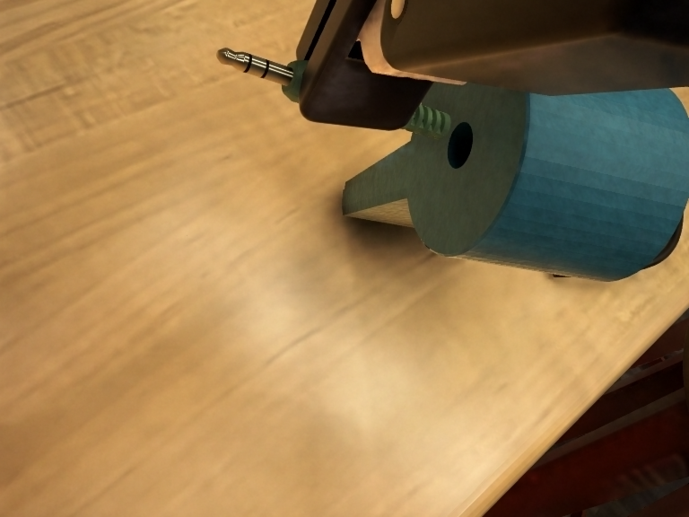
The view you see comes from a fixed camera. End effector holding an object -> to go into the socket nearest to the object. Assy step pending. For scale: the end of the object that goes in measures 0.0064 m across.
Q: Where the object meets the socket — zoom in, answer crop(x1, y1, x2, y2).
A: crop(400, 90, 520, 210)
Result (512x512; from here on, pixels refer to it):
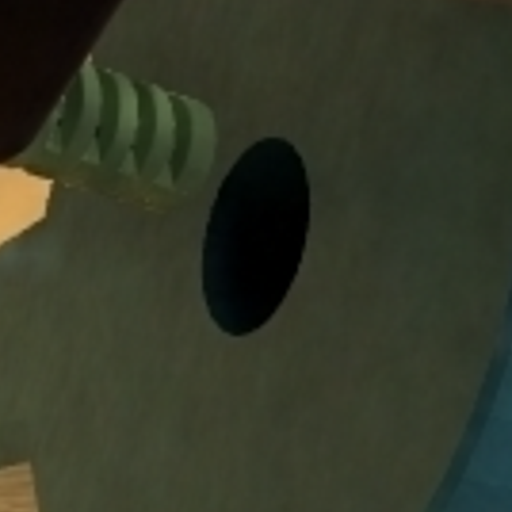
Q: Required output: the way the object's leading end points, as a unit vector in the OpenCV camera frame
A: [0.85, 0.19, 0.50]
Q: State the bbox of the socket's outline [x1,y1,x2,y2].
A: [201, 137, 310, 335]
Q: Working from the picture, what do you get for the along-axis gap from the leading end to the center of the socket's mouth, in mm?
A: 5.1
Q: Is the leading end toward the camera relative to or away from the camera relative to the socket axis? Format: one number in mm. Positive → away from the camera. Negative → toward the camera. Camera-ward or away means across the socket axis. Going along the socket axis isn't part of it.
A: -0.2
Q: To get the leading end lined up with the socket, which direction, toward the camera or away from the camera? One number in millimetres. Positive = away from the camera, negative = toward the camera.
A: 0.2
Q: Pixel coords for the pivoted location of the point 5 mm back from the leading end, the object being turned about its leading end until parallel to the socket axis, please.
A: (92, 137)
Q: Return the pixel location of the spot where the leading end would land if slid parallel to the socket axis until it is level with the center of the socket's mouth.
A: (270, 178)
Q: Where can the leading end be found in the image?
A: (181, 158)
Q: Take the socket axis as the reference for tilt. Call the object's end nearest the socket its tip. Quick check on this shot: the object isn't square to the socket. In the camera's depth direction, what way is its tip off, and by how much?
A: Away from the camera, 5°
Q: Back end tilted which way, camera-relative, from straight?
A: Toward the camera.
